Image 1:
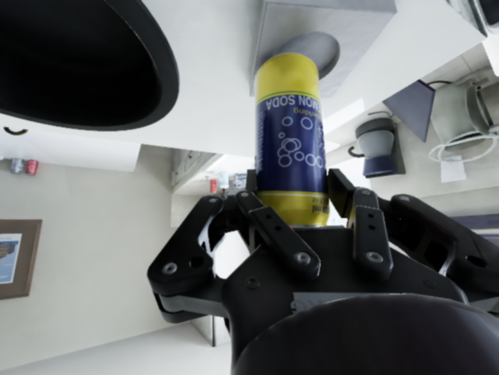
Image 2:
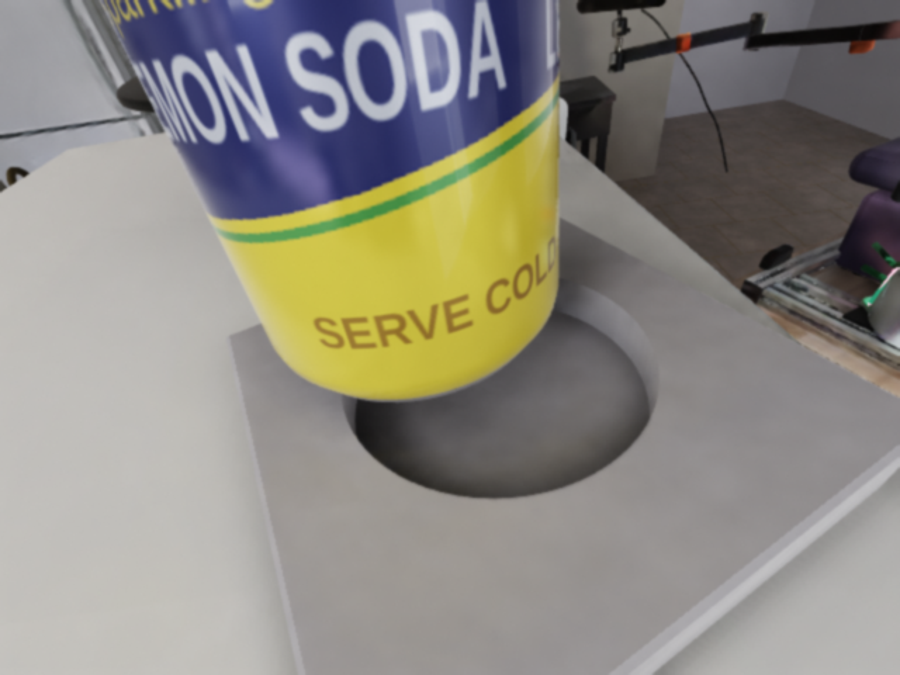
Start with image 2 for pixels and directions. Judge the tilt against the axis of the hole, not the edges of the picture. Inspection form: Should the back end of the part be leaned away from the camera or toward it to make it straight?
The back end should be leaned 3° toward the camera.

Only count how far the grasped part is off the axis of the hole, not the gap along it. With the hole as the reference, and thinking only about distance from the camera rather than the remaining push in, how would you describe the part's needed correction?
Closer to the camera

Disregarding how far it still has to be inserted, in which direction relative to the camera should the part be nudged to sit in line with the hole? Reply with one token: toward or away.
toward

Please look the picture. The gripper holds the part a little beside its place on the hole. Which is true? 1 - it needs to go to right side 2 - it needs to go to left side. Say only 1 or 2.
1

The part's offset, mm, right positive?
-14.1 mm

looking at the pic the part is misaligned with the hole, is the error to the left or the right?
to the left
